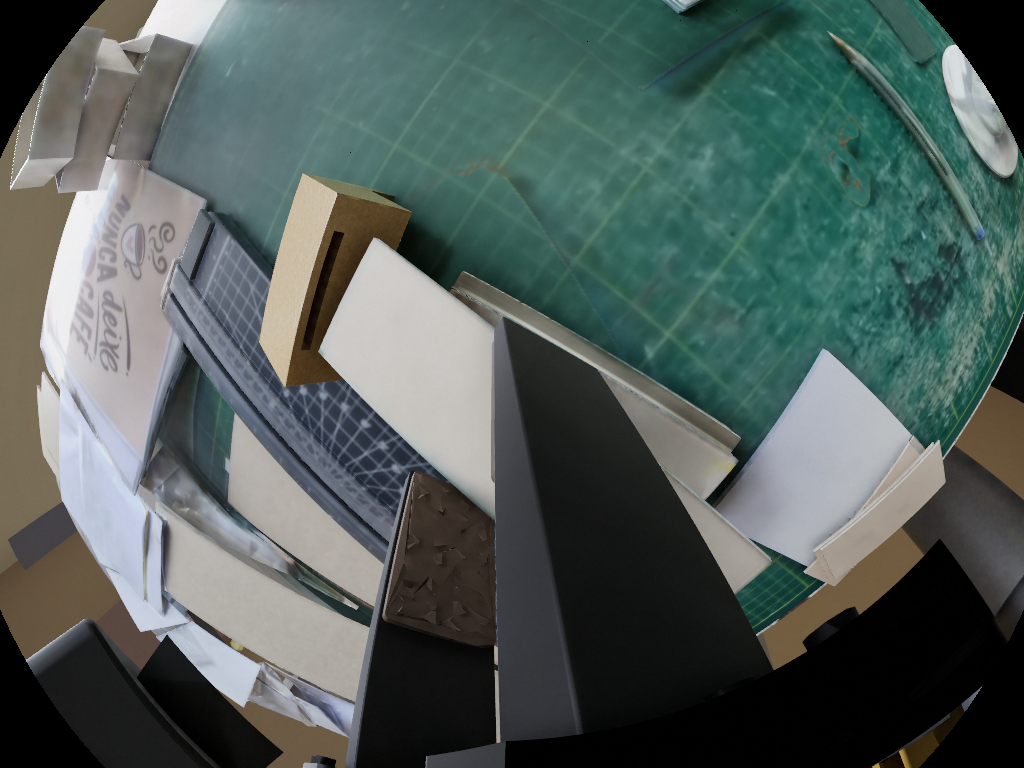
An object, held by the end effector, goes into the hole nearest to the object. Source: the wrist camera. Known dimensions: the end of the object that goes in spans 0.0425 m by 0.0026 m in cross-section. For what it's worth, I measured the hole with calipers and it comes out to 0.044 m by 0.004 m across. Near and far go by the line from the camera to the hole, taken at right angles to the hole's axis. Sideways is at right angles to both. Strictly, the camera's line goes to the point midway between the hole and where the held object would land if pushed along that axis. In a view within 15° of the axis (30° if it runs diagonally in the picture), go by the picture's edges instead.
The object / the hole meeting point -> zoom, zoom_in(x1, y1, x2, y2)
zoom_in(240, 110, 620, 490)
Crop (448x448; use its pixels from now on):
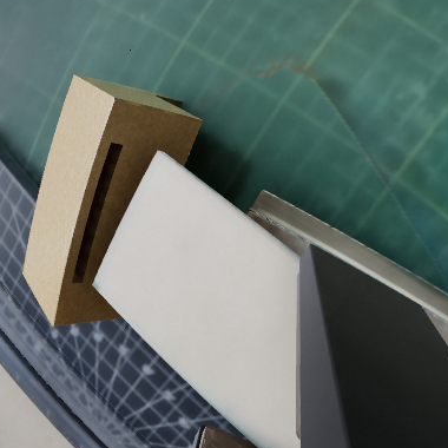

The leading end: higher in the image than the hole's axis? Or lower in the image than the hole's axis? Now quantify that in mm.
higher, 5.2 mm

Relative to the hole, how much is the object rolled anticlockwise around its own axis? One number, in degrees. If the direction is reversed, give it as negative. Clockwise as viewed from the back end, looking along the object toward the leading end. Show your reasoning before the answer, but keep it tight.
Across its leading end, its midline runs from (94, 284) to (158, 148)
Matched to the hole, that would run from (100, 283) to (152, 147)
So it's rolled about 6° clockwise
Answer: -6

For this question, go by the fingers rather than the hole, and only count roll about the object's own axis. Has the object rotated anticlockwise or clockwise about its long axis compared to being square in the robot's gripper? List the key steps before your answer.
Across its leading end, its midline runs from (94, 284) to (158, 148)
Square in the fingers, that would run from (98, 284) to (154, 148)
So it's rolled about 4° clockwise
Answer: clockwise

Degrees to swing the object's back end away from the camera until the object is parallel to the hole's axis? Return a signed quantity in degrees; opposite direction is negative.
-12

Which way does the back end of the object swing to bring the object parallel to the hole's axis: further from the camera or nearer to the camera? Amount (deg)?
nearer, 12 degrees

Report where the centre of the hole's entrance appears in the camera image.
(93, 216)

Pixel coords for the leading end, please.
(122, 219)

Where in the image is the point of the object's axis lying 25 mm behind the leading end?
(181, 273)

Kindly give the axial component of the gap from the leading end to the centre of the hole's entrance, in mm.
11.2 mm
